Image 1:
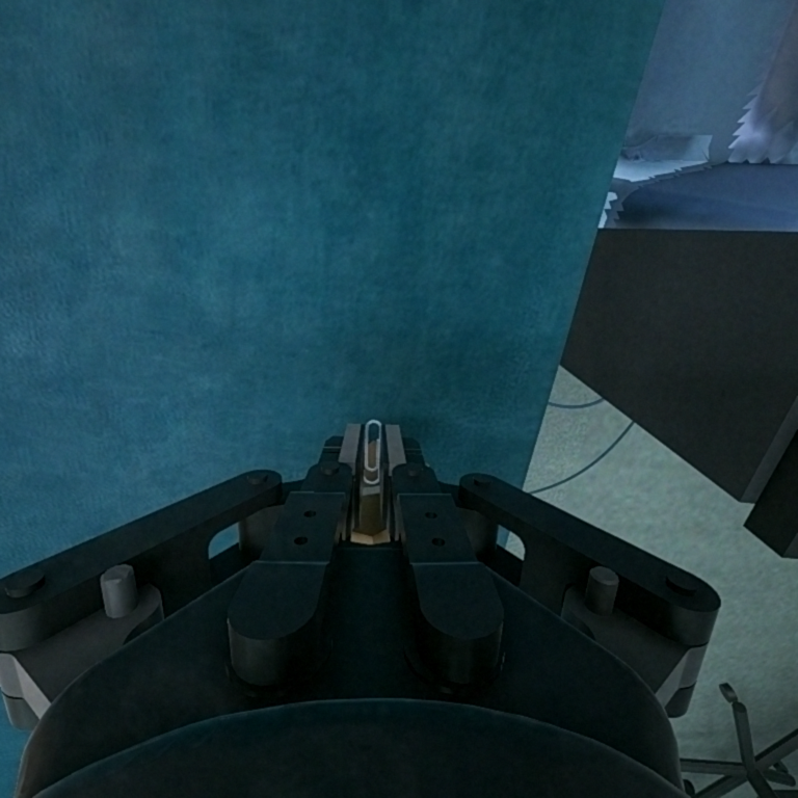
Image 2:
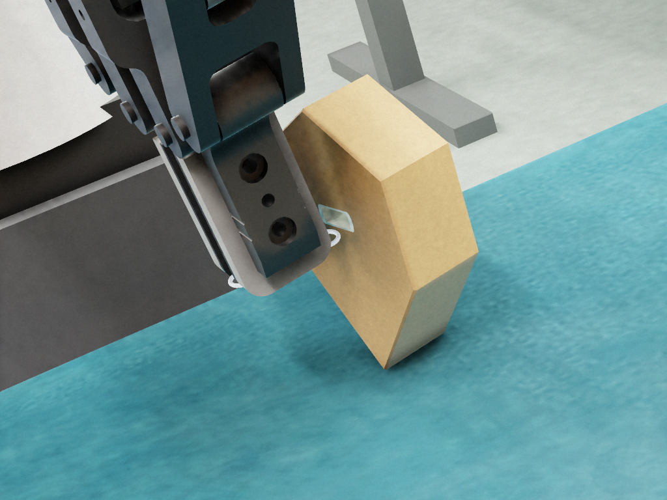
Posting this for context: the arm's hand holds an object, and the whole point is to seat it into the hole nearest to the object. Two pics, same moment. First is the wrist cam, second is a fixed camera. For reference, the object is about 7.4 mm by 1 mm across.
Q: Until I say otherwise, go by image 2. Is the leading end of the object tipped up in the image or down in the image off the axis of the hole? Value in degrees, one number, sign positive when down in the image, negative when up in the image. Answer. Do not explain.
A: 4
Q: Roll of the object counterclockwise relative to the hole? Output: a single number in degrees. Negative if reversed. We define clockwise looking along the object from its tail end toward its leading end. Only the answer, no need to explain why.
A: -6
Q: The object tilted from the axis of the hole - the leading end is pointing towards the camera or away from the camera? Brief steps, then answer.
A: Leading end at (338, 232)
20 mm back along its center line: (261, 270)
If it were straight, that would be at (268, 273)
The difference has a component of 6.3 px away from the camera
At about 1.81 px/mm, that's 6.3 / 1.81 = 3.5 mm
Its tail end leans asin(3.5 / 20) = 10° that way, so its leading end points towards the camera
Answer: towards
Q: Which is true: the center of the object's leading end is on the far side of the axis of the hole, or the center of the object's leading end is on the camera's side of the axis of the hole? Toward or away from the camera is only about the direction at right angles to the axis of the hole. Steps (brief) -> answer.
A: Image 2: leading end at (338, 232), hole at (335, 217)
Image 1: leading end at (371, 484), hole at (372, 490)
Let g be the gap along the axis, d the offset away from image 2's camera, and s the offset downward in image 2
s ≈ 3.2 mm
In image 2 it looks 1.1 mm out along the axis: 0.89 g + 0.45 d = 1.1
In image 1 it looks -0.2 mm across the axis (right is positive): 0.94 d - 0.33 s = -0.2
Solving: g = 0.8 mm, d = 0.9 mm
Answer: far side
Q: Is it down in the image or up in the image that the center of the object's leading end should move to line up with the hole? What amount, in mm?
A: up, 3.2 mm
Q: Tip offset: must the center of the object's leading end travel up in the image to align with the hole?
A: yes
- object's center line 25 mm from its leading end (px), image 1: (372, 427)
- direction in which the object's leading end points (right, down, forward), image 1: [-0.05, 0.93, 0.37]
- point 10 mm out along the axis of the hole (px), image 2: (301, 237)
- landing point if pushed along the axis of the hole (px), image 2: (341, 230)
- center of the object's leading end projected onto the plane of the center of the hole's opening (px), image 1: (371, 485)
